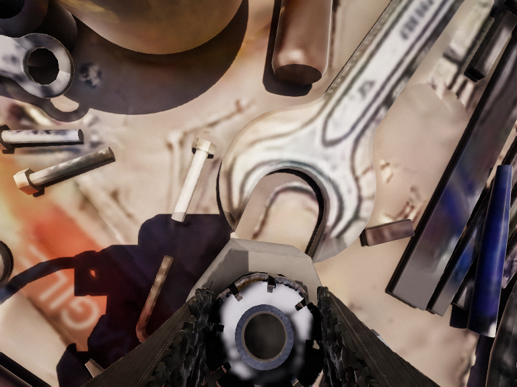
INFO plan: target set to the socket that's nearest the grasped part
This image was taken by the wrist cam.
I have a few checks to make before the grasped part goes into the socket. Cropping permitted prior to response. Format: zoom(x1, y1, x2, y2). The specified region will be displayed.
zoom(150, 187, 350, 387)
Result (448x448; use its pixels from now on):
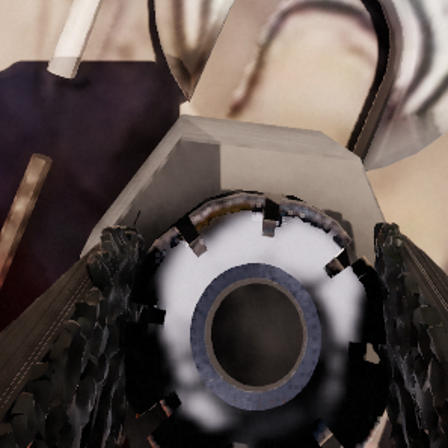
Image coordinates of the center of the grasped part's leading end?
(257, 333)
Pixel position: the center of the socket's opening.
(251, 307)
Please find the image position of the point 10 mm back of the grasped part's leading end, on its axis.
(256, 333)
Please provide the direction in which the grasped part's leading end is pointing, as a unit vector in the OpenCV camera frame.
[0.04, 0.46, 0.89]
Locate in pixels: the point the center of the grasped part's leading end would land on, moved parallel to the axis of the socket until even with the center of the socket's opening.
(250, 307)
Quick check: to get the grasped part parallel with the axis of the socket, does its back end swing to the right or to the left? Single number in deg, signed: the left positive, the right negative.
-1
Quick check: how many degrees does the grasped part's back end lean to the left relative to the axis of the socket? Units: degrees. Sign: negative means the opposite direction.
1
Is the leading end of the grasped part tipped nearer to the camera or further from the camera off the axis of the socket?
further
